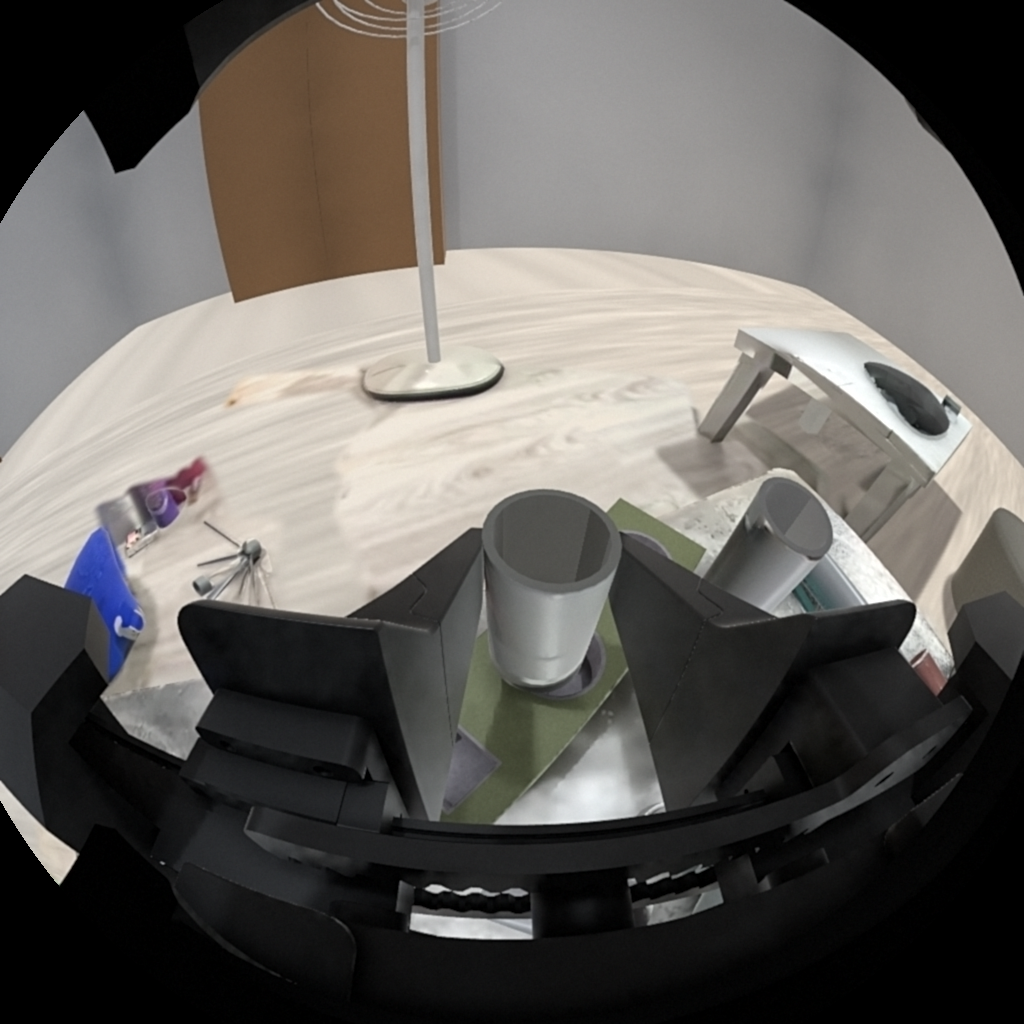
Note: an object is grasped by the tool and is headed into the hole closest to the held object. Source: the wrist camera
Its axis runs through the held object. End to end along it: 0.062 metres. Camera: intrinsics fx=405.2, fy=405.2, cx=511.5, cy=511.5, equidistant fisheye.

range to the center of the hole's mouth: 16.1 cm
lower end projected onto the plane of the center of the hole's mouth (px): (534, 661)
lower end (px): (535, 650)

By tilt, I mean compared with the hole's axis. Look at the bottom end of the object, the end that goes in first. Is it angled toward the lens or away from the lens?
toward

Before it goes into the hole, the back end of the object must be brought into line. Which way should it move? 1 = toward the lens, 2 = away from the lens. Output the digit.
1
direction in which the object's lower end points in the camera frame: [-0.02, 0.71, 0.70]
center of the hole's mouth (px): (556, 653)

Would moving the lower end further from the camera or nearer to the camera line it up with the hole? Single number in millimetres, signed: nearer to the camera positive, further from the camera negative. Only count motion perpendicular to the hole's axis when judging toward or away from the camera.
-5.0

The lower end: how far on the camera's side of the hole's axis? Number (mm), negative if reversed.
5.0
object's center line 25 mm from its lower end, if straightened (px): (540, 618)
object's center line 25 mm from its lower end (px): (541, 615)
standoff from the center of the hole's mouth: 10.4 mm
